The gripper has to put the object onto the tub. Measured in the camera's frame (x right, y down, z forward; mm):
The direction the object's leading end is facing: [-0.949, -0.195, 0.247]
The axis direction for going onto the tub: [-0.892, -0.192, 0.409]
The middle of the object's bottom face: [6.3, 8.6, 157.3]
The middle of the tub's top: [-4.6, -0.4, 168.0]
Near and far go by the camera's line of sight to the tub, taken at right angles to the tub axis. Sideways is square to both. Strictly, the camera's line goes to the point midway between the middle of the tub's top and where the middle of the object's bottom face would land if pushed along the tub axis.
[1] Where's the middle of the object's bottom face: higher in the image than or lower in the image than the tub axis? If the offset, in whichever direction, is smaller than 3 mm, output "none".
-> Lower
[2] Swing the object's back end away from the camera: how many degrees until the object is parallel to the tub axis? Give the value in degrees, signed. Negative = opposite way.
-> -10
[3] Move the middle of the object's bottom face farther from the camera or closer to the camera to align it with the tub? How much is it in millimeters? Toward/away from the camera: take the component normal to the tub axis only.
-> Farther, 4.4 mm
